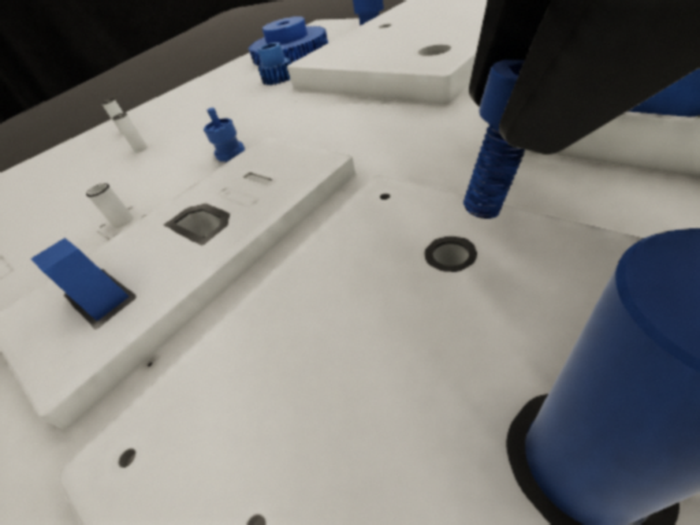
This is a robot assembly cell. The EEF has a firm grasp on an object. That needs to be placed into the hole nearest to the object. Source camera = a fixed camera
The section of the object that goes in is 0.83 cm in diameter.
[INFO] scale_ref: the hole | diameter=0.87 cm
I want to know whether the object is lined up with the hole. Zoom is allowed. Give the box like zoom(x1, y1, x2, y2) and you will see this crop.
zoom(390, 130, 570, 310)
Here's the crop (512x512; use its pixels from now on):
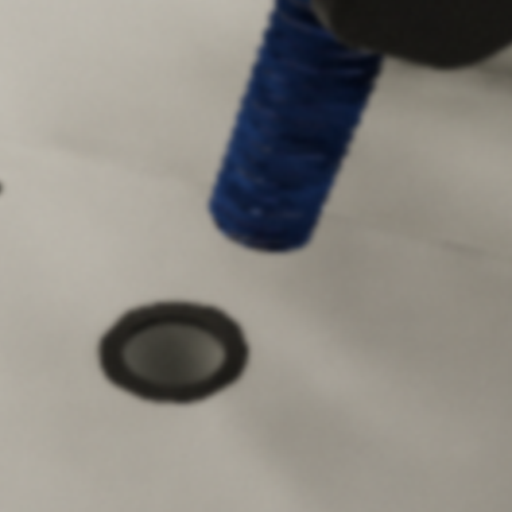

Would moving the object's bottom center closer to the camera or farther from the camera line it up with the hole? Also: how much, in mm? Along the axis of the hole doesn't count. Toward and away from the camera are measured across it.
2.2 mm closer

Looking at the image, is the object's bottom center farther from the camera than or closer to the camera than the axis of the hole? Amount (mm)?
2.2 mm farther

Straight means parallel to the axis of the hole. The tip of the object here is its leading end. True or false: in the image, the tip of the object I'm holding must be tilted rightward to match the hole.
True

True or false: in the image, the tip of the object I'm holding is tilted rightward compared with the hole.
False

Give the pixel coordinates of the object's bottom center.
[258, 221]

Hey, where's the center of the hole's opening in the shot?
[173, 349]

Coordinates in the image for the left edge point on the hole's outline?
[122, 347]

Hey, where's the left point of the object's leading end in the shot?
[205, 211]

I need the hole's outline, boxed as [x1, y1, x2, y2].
[121, 316, 225, 386]

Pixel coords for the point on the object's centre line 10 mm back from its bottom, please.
[300, 109]

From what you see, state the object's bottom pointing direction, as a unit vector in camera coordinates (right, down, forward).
[-0.04, 0.70, 0.71]

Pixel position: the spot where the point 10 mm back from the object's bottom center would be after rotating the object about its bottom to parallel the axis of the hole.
[269, 111]

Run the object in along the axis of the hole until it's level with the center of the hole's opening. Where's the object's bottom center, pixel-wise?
[247, 336]
